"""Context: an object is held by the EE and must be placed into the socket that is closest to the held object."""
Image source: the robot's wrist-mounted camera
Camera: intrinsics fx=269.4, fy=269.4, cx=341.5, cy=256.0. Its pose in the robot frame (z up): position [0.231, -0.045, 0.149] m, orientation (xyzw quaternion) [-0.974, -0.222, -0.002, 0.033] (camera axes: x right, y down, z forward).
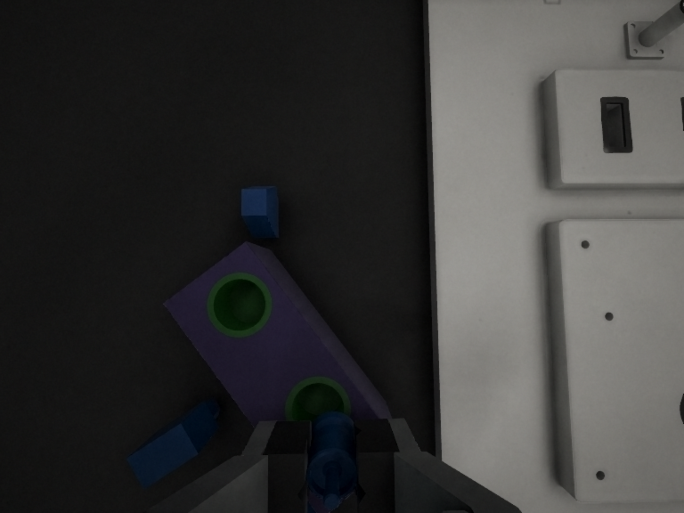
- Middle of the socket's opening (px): [317, 409]
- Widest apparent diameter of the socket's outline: 54 px
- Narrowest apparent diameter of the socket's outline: 52 px
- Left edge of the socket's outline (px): [291, 408]
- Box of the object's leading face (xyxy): [309, 410, 357, 456]
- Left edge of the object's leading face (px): [309, 432]
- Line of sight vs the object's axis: 35 degrees
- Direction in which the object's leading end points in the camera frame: [-0.02, -0.03, 1.00]
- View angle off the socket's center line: 26 degrees
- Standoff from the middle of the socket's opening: 5.5 mm
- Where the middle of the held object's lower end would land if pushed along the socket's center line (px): [333, 423]
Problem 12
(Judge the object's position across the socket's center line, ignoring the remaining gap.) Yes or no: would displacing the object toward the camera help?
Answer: Yes
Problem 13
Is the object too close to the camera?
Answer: No.
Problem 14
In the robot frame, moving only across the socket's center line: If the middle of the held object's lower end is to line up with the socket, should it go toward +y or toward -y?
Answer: +y
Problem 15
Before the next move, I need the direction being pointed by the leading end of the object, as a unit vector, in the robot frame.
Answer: [-0.04, 0.09, -1.00]
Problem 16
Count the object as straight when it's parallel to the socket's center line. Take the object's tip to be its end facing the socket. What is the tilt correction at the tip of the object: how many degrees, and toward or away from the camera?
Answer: 6° away from the camera
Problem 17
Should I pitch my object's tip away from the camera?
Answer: Yes.
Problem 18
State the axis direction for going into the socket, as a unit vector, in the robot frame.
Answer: [0.00, 0.00, -1.00]
